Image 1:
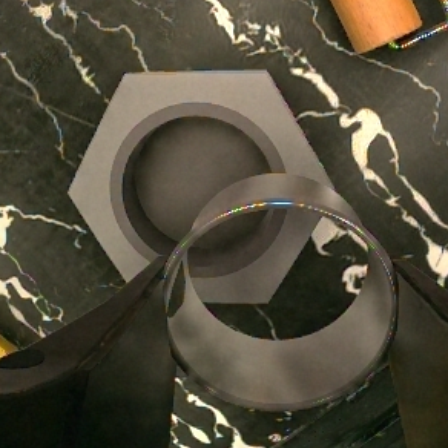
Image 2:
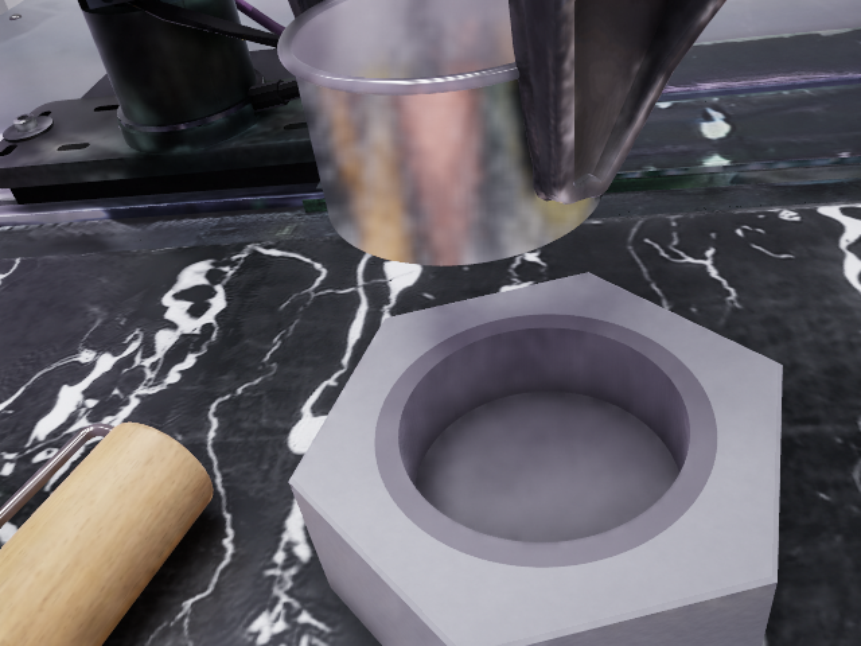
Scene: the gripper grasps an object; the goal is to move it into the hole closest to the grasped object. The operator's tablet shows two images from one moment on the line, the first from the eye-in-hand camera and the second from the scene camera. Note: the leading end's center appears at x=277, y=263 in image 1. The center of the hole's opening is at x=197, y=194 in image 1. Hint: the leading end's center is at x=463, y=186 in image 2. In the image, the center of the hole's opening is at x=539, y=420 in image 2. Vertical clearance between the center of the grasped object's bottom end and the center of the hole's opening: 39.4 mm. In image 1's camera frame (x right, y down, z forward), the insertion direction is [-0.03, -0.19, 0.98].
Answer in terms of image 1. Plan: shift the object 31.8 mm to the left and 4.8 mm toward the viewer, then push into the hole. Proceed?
Yes. It's already straight, so go ahead.
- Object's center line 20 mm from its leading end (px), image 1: x=278, y=291
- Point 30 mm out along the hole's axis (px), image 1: x=184, y=217
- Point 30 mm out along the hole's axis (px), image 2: x=531, y=307
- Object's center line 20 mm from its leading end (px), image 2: x=453, y=93
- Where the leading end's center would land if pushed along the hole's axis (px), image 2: x=482, y=331
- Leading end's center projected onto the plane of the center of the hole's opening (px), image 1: x=276, y=224

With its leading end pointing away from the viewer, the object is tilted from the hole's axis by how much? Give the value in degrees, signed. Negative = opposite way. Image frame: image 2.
-0.4
